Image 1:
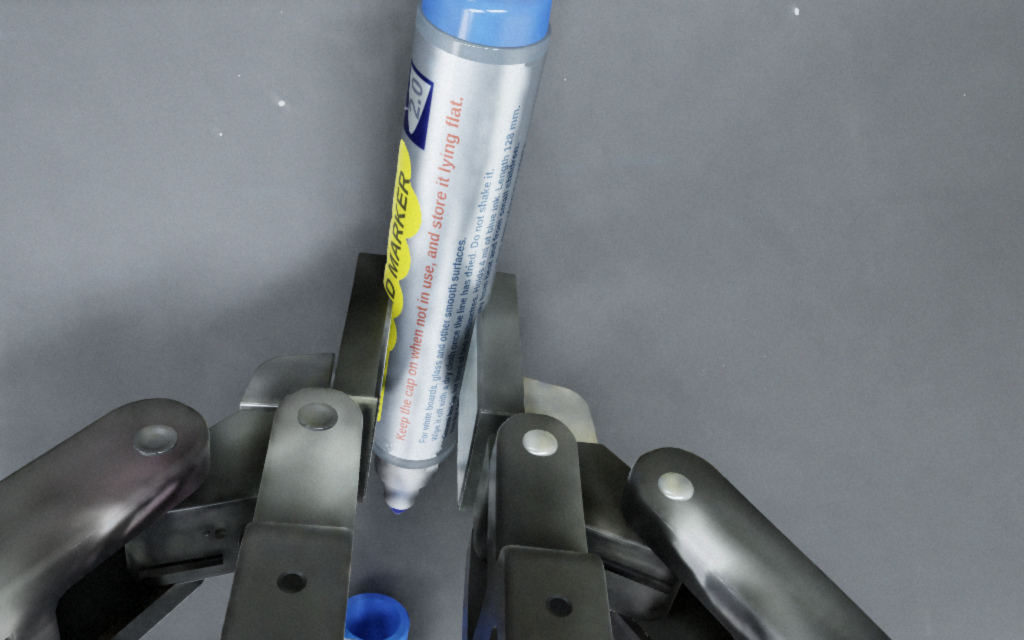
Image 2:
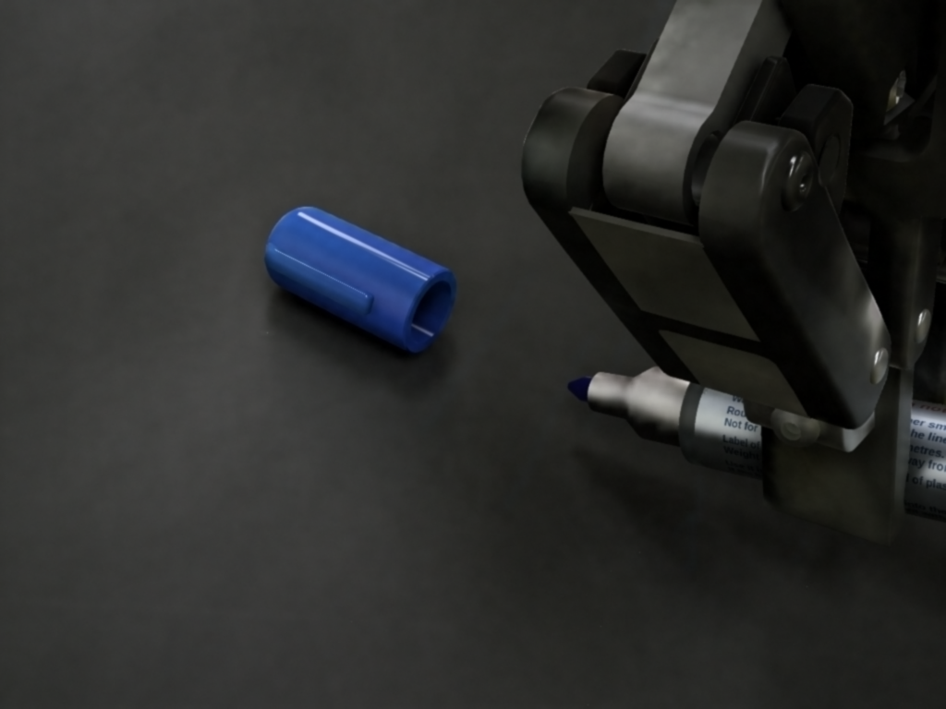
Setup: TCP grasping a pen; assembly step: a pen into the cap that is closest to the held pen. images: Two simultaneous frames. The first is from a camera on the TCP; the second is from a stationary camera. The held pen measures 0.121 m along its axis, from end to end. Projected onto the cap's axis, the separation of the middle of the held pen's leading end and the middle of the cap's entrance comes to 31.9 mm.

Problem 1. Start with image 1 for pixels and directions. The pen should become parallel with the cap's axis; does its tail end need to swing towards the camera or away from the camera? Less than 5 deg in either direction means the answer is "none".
away
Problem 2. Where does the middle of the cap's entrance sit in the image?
(372,619)
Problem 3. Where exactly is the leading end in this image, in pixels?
(397,511)
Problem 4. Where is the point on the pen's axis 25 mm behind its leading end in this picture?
(410,440)
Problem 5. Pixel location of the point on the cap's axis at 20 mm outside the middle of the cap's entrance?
(383,552)
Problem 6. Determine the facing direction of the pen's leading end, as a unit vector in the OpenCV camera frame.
[-0.19, 0.71, 0.67]
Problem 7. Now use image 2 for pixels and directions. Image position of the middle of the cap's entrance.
(431,312)
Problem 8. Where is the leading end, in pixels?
(568,385)
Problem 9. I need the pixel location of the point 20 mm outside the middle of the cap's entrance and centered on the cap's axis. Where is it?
(518,354)
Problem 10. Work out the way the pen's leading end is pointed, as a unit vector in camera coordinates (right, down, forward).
[-0.81, -0.16, 0.57]
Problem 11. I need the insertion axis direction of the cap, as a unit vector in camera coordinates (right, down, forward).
[-0.83, -0.41, 0.39]
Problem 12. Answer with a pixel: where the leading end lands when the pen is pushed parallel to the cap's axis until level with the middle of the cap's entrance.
(426,316)
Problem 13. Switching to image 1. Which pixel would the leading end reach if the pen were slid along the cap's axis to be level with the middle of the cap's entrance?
(379,620)
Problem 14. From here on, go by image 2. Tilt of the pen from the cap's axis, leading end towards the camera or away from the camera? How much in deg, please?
13 deg away
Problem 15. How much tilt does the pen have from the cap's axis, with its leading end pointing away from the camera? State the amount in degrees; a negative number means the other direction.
+13
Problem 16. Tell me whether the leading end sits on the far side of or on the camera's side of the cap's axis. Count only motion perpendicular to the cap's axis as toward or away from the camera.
camera's side
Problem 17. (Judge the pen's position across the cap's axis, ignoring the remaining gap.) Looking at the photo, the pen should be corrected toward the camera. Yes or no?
No
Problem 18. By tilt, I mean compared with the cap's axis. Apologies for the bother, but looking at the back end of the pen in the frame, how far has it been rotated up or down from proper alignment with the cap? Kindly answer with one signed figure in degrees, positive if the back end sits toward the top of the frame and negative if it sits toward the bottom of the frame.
+12°
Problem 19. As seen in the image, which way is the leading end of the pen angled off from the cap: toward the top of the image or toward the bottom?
bottom
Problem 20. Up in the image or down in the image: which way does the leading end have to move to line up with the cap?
up
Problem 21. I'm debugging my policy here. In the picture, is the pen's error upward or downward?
Downward
